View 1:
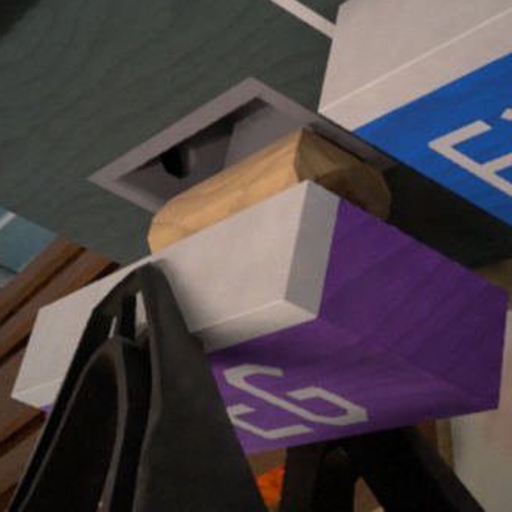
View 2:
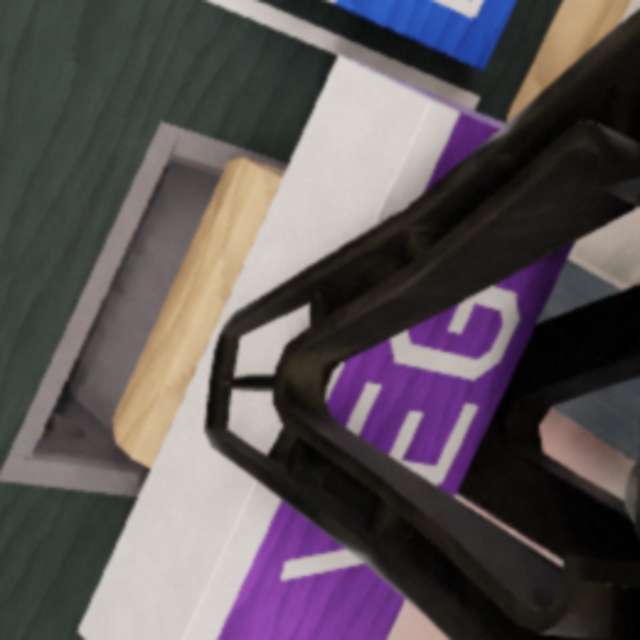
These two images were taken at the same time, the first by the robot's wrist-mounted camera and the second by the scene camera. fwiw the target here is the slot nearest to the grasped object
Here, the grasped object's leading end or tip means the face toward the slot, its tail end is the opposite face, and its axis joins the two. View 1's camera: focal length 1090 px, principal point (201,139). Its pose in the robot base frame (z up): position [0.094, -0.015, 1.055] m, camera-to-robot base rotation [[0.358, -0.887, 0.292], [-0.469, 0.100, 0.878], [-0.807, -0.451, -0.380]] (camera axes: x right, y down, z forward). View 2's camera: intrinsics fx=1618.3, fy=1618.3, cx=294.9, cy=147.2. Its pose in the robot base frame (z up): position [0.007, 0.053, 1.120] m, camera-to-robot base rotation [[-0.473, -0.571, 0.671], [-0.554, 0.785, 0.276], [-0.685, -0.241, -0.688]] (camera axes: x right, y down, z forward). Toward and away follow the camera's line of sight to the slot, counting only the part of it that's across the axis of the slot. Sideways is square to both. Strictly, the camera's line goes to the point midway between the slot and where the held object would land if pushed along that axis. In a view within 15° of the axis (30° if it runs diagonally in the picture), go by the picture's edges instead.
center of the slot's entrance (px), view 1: (230,171)
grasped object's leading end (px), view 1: (268,186)
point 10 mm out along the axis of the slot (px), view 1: (216,225)
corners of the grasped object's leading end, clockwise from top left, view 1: (164,199), (302,123), (387,172), (240,238)
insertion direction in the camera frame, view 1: [0.22, -0.84, 0.49]
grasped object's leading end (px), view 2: (212,300)
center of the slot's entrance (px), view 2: (160,321)
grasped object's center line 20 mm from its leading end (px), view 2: (304,369)
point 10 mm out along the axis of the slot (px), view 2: (204,356)
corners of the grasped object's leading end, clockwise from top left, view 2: (227,153), (314,182), (198,438), (106,423)
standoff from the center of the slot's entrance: 2.2 mm
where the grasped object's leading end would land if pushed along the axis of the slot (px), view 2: (202,293)
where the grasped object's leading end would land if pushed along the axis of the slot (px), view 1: (271,175)
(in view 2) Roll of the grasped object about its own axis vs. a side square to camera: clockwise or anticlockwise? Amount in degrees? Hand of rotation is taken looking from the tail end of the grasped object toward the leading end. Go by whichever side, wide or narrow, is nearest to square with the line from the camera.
17° anticlockwise
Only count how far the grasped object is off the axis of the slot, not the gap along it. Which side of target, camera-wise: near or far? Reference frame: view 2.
Far.
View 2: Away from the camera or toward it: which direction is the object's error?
Away from the camera.
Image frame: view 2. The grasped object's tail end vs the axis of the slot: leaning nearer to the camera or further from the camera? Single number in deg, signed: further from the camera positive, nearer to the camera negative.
-1
